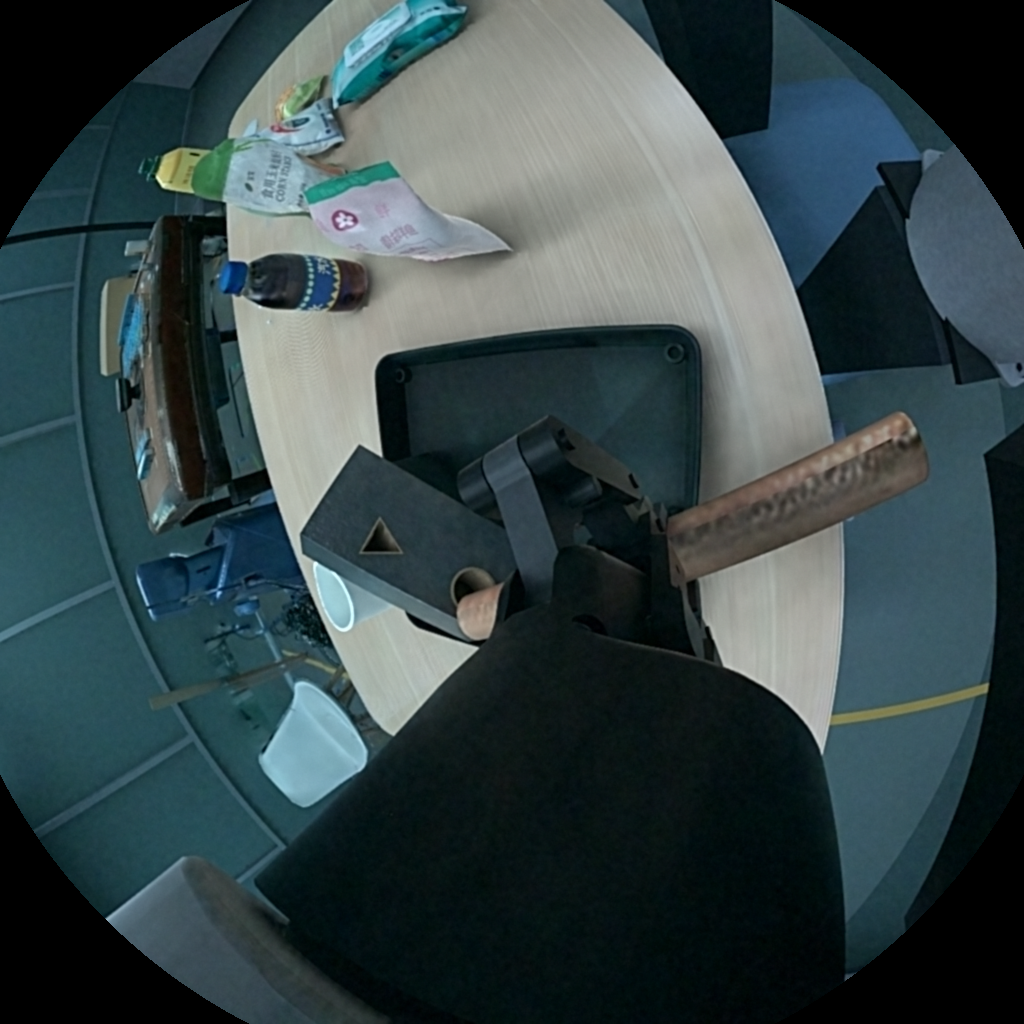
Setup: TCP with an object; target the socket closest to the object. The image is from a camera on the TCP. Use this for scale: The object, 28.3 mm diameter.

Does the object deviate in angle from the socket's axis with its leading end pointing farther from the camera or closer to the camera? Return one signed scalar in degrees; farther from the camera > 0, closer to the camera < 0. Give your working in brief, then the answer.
If it were straight, the object would be seen about 23° from end-on
It's seen about 43° from end-on
Its back end leans 43 - 23 = 20° farther from the camera, so its leading end points closer to the camera
So: -20

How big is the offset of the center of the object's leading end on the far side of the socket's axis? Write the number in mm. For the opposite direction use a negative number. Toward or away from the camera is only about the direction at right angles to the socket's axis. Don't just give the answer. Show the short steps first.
Leading end at (474,617), socket at (474,591)
Gap along the axis ≈ 15.1 mm
Pushed straight in, it lands at (465,620)
Its miss has a component of 19.1 px closer to the camera
Scale that way ≈ 1.41 px/mm
Offset = 19.1 / 1.41 = 13.5 mm
So: -13.5

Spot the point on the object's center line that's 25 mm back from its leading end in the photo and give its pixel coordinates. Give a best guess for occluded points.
(502,609)

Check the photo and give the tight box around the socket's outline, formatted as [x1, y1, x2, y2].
[453, 570, 494, 613]

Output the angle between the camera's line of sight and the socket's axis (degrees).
24
